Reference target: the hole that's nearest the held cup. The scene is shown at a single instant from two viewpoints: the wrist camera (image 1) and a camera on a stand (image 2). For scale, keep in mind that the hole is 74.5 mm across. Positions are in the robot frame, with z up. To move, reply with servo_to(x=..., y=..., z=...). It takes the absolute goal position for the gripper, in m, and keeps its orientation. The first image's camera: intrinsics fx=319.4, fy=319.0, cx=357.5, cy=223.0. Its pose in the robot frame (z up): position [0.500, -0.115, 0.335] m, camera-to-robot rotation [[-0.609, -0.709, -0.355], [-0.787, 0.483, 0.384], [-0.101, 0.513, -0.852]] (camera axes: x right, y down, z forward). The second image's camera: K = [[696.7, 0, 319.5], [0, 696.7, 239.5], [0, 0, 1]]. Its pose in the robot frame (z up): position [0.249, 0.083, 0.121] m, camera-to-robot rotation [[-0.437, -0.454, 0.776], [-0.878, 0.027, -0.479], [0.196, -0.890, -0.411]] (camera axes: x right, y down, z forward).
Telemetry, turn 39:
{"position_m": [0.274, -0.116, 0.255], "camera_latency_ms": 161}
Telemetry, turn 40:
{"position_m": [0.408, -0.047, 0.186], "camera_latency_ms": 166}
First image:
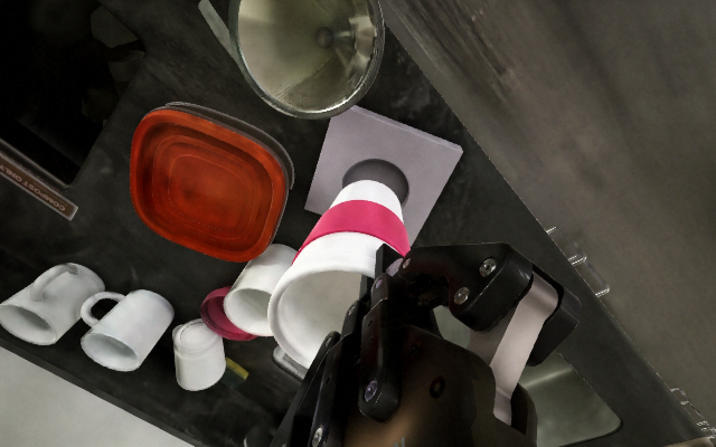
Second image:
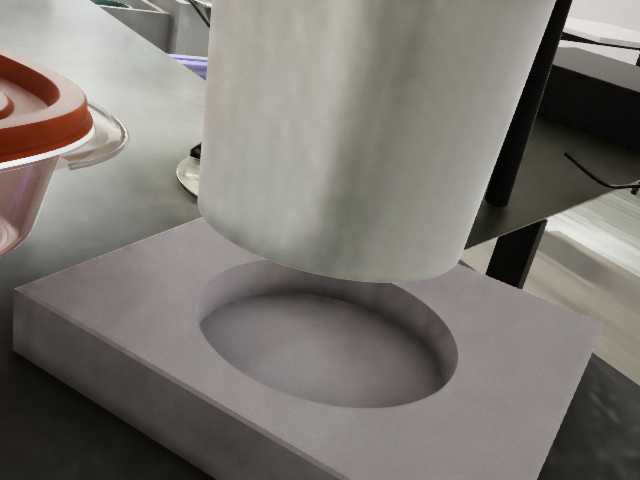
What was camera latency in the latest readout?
166 ms
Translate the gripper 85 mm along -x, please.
servo_to(x=0.323, y=-0.047, z=0.186)
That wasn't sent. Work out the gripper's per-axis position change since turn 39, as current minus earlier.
[0.134, 0.069, -0.069]
